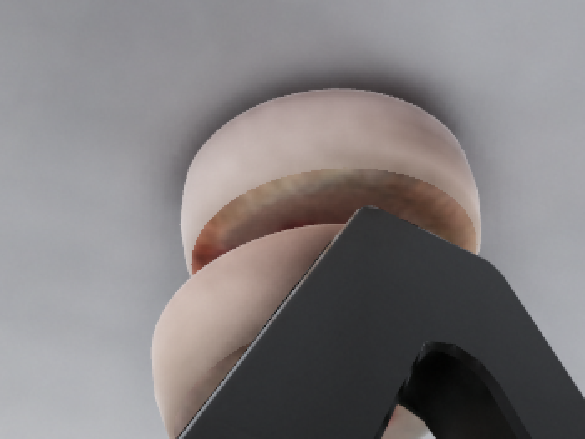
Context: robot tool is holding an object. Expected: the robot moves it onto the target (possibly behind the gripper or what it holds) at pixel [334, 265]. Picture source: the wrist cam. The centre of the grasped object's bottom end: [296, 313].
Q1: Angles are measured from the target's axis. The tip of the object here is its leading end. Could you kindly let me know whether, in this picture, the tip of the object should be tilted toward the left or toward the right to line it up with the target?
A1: The tip should be tilted toward the right.
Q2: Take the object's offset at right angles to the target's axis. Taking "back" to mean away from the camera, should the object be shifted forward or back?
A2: forward
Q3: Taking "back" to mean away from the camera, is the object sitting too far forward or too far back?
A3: too far back
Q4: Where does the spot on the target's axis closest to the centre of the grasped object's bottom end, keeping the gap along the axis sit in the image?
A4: [337, 293]
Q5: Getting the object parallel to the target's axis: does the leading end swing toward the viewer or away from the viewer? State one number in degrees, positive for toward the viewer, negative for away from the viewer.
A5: 1.1
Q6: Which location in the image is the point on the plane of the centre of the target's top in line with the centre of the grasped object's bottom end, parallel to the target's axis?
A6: [294, 285]
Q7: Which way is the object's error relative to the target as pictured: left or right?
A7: Left
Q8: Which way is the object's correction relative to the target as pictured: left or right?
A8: Right
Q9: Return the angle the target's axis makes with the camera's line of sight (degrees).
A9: 54.4
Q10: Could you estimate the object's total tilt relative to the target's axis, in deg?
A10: 10.0
